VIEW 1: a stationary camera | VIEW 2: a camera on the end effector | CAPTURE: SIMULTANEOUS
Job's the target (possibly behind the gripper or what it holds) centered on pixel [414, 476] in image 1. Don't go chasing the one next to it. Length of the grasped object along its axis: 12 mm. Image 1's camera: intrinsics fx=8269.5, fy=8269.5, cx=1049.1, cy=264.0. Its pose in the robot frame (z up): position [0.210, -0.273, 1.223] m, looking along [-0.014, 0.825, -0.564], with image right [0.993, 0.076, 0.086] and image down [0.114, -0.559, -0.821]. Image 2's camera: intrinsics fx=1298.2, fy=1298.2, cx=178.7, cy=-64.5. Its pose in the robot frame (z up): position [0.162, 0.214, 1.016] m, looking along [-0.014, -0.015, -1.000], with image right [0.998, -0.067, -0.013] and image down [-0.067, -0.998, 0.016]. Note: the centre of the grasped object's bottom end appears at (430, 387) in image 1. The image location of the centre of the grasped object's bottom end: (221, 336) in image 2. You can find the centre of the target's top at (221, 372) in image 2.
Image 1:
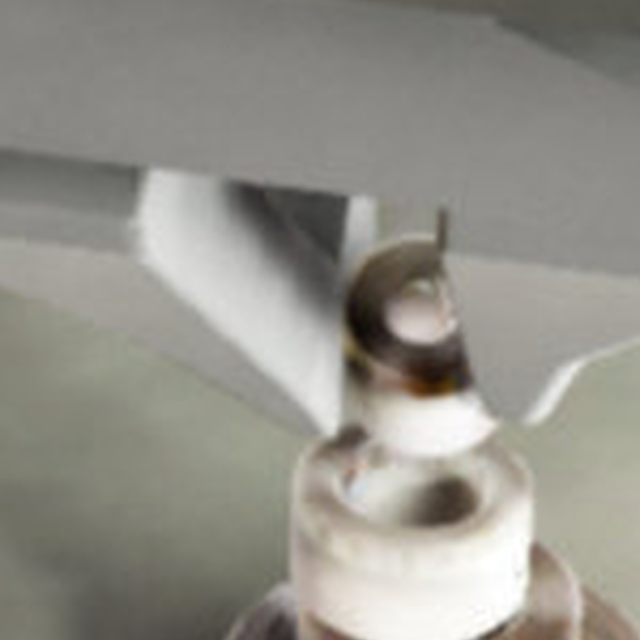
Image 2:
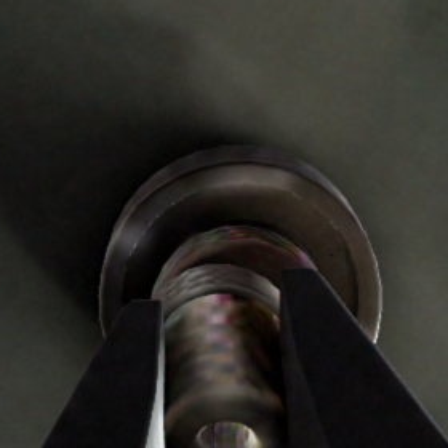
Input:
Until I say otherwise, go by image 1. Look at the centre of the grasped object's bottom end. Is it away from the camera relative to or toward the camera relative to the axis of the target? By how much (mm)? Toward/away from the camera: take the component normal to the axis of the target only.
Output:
Away, 5 mm

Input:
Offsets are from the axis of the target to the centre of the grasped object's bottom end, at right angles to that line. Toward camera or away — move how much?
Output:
5 mm toward the camera.

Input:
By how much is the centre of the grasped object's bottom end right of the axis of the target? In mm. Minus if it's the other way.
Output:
1

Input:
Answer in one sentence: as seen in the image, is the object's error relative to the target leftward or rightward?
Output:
Its error is rightward.

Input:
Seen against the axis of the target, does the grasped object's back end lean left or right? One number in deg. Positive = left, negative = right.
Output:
3

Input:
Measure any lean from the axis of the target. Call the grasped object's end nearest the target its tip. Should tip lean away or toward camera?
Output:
toward

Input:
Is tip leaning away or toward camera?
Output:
away
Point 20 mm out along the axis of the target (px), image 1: (427, 229)
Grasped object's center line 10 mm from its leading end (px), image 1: (425, 314)
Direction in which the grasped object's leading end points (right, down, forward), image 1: [-0.03, 0.49, 0.87]
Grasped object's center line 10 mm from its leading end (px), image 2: (226, 424)
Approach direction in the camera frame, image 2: [0.01, -0.02, 1.00]
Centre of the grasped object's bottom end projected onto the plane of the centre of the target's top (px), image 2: (221, 322)
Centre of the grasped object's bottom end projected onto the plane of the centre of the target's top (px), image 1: (427, 436)
